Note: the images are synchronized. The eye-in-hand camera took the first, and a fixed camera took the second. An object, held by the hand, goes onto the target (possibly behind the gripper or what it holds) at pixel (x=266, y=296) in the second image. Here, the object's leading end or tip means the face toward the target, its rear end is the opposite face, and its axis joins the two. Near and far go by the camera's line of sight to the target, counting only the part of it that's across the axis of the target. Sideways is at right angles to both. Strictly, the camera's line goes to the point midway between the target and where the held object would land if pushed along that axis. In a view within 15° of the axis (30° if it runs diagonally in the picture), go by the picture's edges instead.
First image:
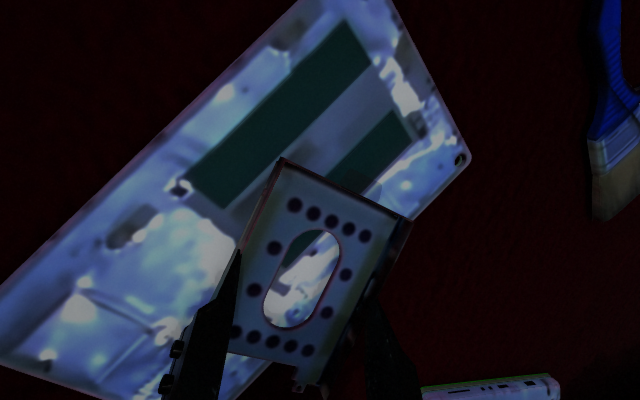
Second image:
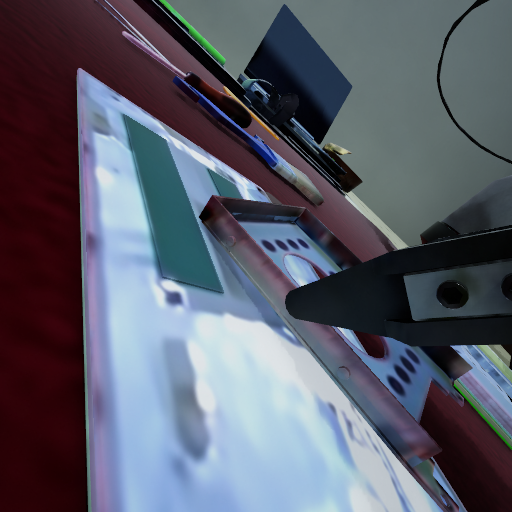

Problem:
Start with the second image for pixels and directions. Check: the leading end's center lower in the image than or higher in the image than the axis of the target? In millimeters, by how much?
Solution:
Lower, 21.4 mm

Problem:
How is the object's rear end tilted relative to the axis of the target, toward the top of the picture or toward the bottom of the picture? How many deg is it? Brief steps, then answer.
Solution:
Leading end at (341, 312)
10 mm back along its center line: (360, 295)
If it were straight, that would be at (362, 296)
The difference has a component of 3.0 px toward the top of the picture
At about 2.82 px/mm, that's 3.0 / 2.82 = 1.1 mm
Its rear end leans asin(1.1 / 10) = 6° that way, so its leading end points toward the bottom of the picture
Final answer: Up, 6 degrees

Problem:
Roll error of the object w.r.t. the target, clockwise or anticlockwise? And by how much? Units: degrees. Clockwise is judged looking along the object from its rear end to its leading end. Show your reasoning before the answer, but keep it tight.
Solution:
Across its leading end, its midline runs from (255, 220) to (461, 440)
Matched to the target, that would run from (281, 225) to (448, 465)
So it's rolled about 20° anticlockwise
Final answer: Anticlockwise, 20 degrees

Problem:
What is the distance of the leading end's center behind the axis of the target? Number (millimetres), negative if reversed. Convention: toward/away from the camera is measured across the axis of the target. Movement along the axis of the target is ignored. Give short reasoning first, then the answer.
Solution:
The second image: leading end at (341, 312), target at (266, 296)
The first image: leading end at (298, 288), target at (267, 232)
Let g be the gap along the axis, d the offset away from the second image's camera, and s the offset downward in the second image
s ≈ 21.4 mm
In the second image it looks 17.6 mm out along the axis: 0.91 g + 0.42 d - 0.04 s = 17.6
In the first image it looks 0.4 mm across the axis (right is positive): 0.73 d - 0.68 s = 0.4
Solving: g = 10.8 mm, d = 20.5 mm
Final answer: 20.5

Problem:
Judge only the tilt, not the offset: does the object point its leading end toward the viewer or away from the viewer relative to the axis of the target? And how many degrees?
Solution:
Away, 6 degrees

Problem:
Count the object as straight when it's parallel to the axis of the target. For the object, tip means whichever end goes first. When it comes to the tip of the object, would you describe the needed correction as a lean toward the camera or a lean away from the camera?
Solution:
Toward

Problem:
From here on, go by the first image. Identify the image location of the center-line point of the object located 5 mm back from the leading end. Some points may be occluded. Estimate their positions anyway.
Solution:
(300, 293)

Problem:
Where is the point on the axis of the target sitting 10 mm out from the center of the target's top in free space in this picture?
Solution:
(272, 241)

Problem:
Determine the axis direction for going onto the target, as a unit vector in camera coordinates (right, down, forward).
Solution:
[-0.37, -0.34, 0.87]

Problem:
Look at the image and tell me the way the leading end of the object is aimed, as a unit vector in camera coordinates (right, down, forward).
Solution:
[-0.31, -0.21, 0.93]

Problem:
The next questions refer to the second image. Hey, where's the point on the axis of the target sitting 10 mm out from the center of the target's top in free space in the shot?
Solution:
(286, 278)

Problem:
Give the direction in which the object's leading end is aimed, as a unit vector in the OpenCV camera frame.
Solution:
[-0.55, 0.71, 0.44]

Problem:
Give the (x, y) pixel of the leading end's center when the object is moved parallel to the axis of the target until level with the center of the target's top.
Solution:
(320, 328)

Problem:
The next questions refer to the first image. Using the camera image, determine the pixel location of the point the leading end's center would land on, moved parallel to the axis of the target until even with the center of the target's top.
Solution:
(291, 276)
